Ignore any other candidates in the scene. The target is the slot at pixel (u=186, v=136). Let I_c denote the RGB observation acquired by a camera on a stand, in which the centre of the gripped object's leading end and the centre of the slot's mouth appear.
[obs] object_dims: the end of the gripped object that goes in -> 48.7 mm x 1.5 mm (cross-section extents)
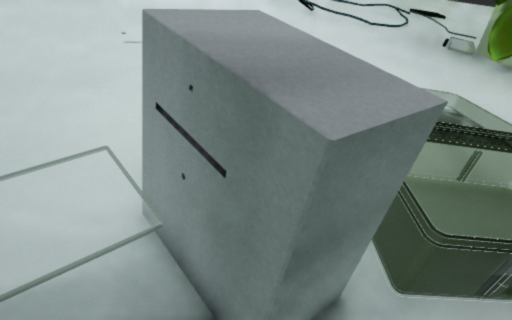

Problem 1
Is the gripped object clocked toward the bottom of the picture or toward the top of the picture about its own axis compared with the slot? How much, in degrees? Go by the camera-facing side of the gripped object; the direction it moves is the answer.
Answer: 1° up
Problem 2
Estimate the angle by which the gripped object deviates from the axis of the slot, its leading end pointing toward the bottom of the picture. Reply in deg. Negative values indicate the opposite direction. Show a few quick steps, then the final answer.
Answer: Leading end at [133, 181]
30 mm back along its center line: [39, 215]
If it were straight, that would be at [37, 209]
The difference has a component of 6.5 px toward the bottom of the picture
At about 3.26 px/mm, that's 6.5 / 3.26 = 2.0 mm
Its rear end leans asin(2.0 / 30) = 4° that way, so its leading end points toward the top of the picture
=> -4
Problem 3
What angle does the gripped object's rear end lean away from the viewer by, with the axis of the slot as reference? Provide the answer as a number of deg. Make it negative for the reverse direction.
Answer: 3
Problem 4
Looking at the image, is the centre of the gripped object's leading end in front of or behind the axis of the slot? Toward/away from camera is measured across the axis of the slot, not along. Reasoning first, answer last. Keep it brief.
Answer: Leading end at [133, 181], slot at [186, 136]
Gap along the axis ≈ 20.5 mm
Pushed straight in, it lands at [184, 166]
Its miss has a component of 10.6 px away from the viewer
Scale that way ≈ 1.18 px/mm
Offset = 10.6 / 1.18 = 9.0 mm
=> behind
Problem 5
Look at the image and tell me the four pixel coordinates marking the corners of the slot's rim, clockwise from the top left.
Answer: [155, 101], [226, 171], [225, 178], [155, 108]
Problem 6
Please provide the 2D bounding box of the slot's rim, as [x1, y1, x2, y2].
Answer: [155, 101, 226, 178]
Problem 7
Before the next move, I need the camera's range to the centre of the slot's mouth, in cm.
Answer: 13.2 cm
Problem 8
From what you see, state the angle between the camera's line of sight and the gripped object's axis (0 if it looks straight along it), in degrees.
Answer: 76
